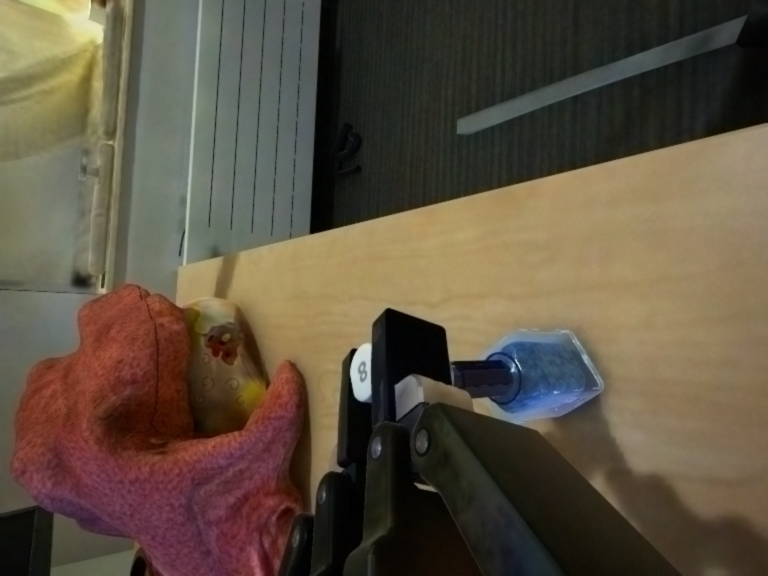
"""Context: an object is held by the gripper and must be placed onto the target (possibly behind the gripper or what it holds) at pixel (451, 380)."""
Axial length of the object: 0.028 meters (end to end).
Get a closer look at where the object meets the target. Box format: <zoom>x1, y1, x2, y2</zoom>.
<zoom>320, 270, 490, 440</zoom>
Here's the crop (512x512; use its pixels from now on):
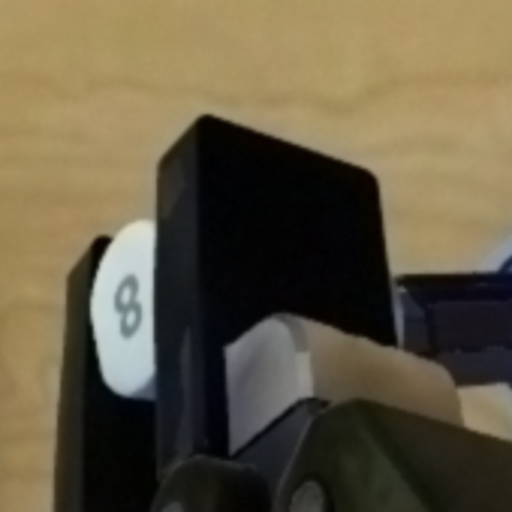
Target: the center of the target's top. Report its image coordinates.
(395, 334)
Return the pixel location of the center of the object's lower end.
(351, 329)
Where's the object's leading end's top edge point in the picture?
(352, 247)
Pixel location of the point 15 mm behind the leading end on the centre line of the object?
(235, 317)
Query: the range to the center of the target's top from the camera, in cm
16.3 cm
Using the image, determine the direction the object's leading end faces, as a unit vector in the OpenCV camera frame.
[0.85, 0.18, 0.50]
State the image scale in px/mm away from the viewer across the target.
6.2
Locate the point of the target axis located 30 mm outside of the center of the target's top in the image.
(173, 348)
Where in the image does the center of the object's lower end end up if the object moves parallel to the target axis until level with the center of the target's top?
(404, 326)
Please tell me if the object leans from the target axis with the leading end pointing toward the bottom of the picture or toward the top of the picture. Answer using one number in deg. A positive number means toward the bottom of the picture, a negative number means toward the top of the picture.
7
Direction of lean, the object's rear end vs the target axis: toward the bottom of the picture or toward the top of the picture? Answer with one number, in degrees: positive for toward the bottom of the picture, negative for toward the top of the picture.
-7
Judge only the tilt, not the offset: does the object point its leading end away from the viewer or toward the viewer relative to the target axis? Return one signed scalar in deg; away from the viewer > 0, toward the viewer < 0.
-3
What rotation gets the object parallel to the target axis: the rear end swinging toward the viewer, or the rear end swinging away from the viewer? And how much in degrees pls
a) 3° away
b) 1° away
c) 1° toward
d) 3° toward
d
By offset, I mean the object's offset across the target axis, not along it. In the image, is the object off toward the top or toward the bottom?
Top
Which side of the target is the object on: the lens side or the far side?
the lens side
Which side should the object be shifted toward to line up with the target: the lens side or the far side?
the far side
